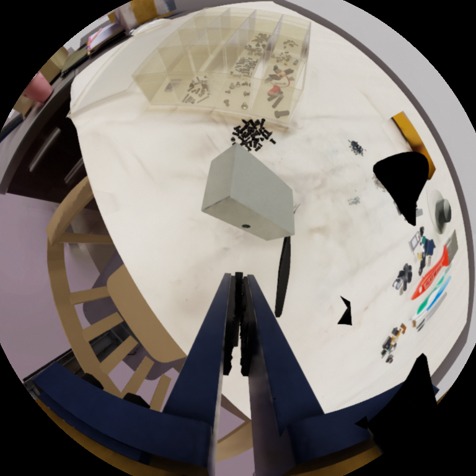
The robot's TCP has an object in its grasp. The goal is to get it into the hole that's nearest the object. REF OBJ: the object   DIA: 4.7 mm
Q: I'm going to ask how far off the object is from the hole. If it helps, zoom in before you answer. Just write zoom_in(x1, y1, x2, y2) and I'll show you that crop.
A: zoom_in(180, 190, 340, 350)
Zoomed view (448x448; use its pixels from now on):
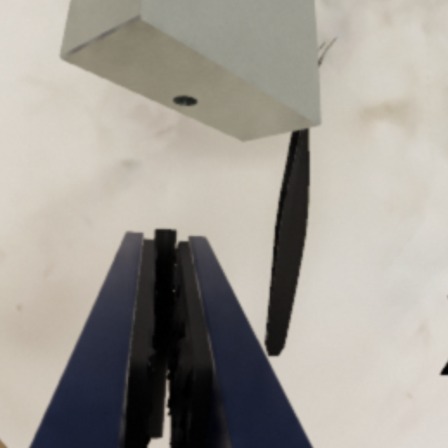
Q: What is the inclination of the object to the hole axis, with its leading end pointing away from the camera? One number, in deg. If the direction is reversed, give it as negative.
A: -4
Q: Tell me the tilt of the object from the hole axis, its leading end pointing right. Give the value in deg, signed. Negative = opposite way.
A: -1
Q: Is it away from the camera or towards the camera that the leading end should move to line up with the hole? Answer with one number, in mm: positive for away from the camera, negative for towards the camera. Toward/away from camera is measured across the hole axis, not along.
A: 0.3
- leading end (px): (165, 229)
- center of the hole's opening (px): (185, 101)
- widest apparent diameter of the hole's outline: 25 px
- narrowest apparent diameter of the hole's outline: 10 px
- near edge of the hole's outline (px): (185, 96)
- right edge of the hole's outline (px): (197, 102)
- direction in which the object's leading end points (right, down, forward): [0.07, -0.97, 0.25]
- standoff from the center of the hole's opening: 29.6 mm
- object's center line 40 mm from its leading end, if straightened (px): (150, 417)
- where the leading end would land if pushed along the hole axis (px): (176, 99)
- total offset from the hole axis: 2.1 mm
